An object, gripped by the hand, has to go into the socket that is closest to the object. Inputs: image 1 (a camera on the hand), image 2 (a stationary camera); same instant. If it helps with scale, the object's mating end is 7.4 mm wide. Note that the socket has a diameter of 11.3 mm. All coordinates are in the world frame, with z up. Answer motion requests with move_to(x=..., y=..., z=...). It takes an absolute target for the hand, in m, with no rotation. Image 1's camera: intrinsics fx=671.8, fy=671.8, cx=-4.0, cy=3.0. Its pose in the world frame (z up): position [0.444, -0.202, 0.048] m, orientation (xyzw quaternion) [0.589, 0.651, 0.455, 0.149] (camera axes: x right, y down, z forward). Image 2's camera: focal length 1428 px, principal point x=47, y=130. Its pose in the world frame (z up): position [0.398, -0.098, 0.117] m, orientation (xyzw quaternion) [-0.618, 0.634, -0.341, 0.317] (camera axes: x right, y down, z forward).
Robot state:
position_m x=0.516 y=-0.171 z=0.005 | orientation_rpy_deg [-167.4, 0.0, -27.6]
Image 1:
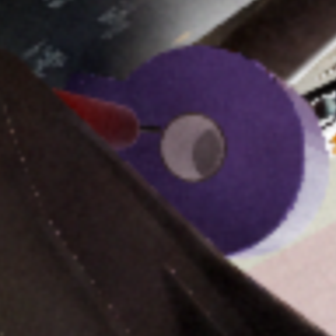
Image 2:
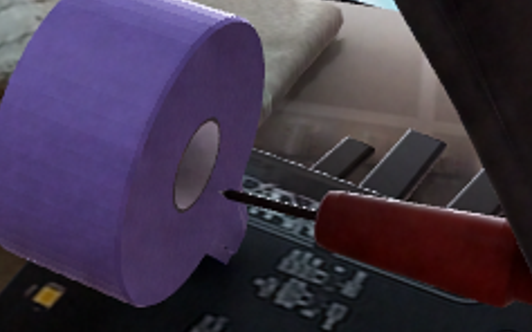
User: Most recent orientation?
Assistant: [-167.4, 0.0, -27.6]
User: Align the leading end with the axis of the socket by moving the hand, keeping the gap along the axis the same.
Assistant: move_to(x=0.514, y=-0.169, z=0.010)
